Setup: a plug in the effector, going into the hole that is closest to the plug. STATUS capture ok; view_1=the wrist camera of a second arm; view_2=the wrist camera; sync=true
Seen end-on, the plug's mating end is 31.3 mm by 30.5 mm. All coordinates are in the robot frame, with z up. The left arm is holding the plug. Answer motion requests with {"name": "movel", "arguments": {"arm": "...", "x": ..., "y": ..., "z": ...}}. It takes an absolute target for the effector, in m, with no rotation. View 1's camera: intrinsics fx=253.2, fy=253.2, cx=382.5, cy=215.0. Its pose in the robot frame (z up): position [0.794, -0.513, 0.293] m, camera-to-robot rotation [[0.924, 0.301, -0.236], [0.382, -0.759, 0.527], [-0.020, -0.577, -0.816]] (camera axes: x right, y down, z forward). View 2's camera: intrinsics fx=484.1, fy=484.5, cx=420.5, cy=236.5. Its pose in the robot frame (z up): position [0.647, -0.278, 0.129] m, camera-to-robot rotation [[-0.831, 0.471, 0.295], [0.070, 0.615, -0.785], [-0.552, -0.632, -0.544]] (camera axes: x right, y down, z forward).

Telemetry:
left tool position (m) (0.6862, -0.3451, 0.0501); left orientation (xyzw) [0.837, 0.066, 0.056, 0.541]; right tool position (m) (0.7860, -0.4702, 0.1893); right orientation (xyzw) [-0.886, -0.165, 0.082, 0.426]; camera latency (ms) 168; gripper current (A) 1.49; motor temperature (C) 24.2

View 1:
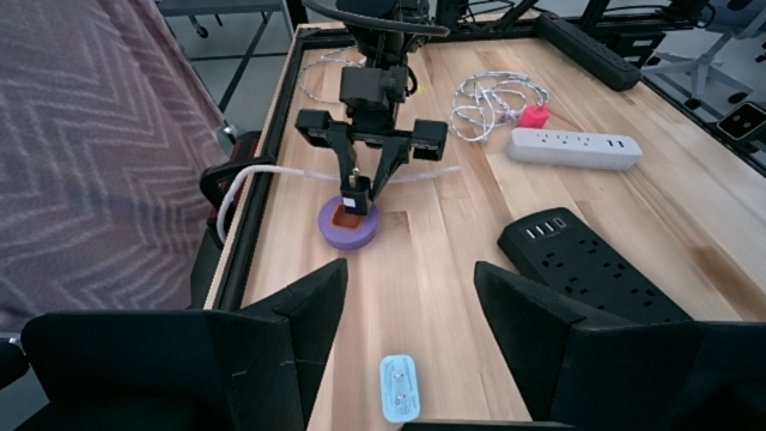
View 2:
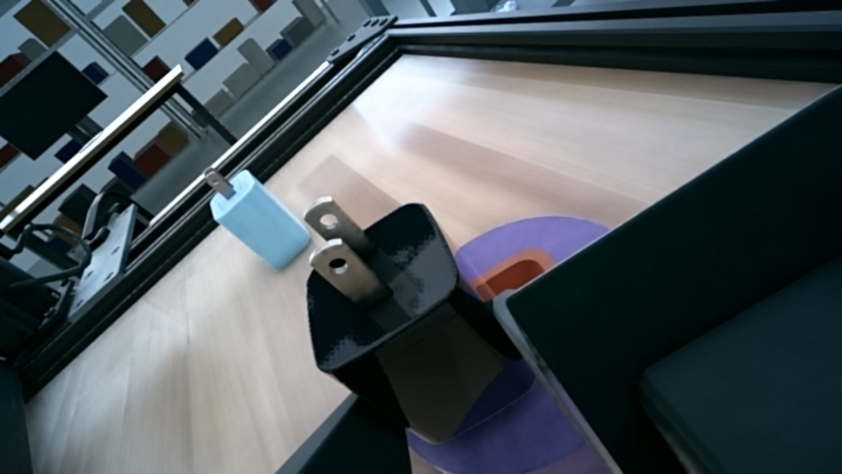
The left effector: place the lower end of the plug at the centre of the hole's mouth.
{"name": "movel", "arguments": {"arm": "left", "x": 0.6770, "y": -0.3585, "z": 0.0422}}
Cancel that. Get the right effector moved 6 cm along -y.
{"name": "movel", "arguments": {"arm": "right", "x": 0.7860, "y": -0.5302, "z": 0.1893}}
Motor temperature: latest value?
24.2 C
